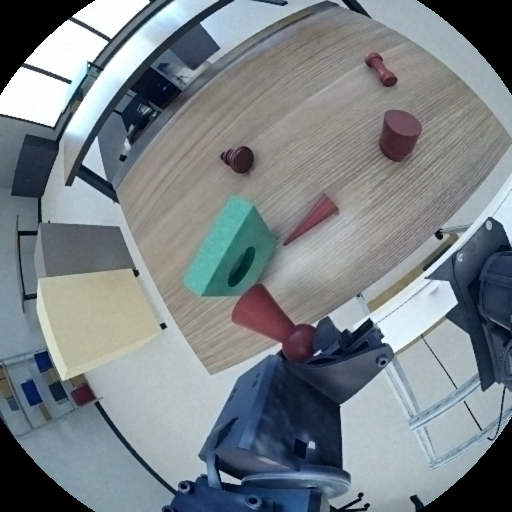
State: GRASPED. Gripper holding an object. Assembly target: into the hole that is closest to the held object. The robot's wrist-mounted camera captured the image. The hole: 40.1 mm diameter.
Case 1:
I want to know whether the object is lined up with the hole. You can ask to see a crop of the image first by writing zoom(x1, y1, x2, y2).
zoom(160, 190, 330, 360)
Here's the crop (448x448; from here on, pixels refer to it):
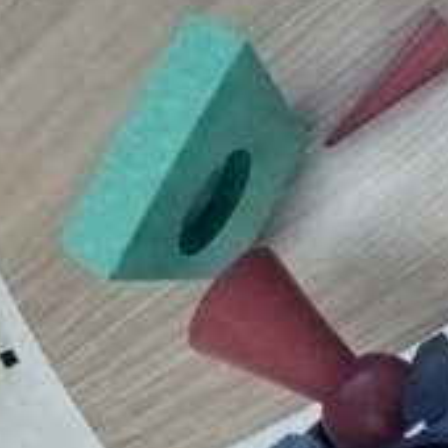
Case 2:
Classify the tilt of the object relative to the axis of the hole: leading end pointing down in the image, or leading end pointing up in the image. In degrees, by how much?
up, 4°
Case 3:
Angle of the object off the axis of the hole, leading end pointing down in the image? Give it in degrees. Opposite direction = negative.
-4
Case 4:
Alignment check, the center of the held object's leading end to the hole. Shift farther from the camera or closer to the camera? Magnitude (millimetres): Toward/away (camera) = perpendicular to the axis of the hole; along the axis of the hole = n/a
Hard to tell from this view: probably between 0 mm and 11 mm farther. I'd look again from closer, or from another side.
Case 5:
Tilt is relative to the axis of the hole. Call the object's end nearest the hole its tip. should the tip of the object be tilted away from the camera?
no
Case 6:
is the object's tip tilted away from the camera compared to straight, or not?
yes
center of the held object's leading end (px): [228, 296]
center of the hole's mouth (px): [217, 203]
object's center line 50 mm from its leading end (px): [366, 395]
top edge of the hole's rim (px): [249, 151]
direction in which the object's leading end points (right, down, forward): [-0.77, -0.48, 0.42]
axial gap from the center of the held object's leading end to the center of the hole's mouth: 21 mm
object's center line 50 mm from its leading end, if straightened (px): [372, 384]
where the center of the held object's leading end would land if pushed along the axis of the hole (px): [172, 260]
